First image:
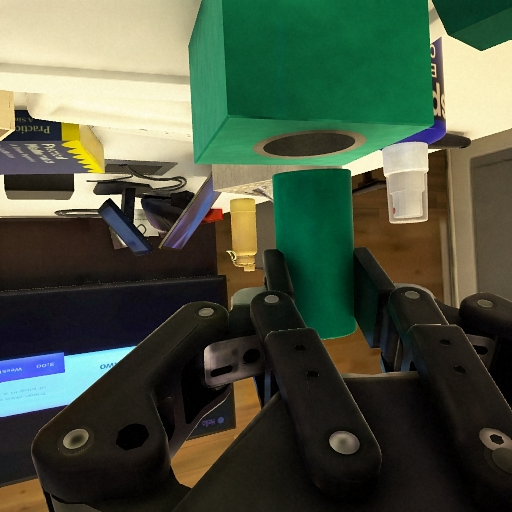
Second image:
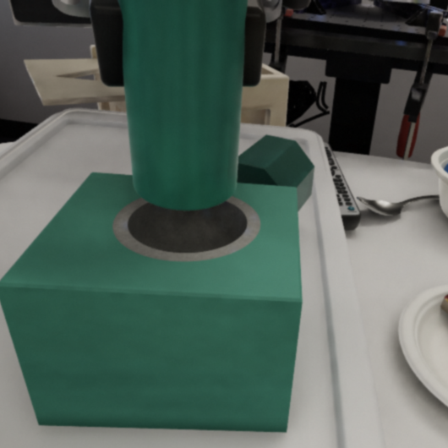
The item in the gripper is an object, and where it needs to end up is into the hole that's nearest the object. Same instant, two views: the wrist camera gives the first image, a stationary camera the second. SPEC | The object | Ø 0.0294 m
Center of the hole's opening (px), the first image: [308, 145]
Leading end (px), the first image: [311, 172]
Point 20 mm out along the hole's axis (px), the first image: [311, 198]
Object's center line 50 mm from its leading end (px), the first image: [317, 304]
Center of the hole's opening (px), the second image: [189, 220]
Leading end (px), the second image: [186, 183]
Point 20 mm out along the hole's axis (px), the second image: [186, 158]
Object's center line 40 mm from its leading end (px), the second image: [183, 41]
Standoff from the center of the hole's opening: 10.8 mm
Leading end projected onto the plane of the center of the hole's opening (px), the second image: [187, 215]
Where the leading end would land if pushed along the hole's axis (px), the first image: [309, 143]

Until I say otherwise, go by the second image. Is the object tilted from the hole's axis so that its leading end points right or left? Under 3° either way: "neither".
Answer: neither

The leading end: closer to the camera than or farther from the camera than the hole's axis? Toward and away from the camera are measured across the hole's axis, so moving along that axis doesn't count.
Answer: Farther

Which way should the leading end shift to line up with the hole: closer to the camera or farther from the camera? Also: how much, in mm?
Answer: Closer, 3.2 mm

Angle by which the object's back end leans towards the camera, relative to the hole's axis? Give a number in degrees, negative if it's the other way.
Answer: 6

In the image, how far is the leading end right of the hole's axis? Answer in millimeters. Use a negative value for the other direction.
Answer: -0.4
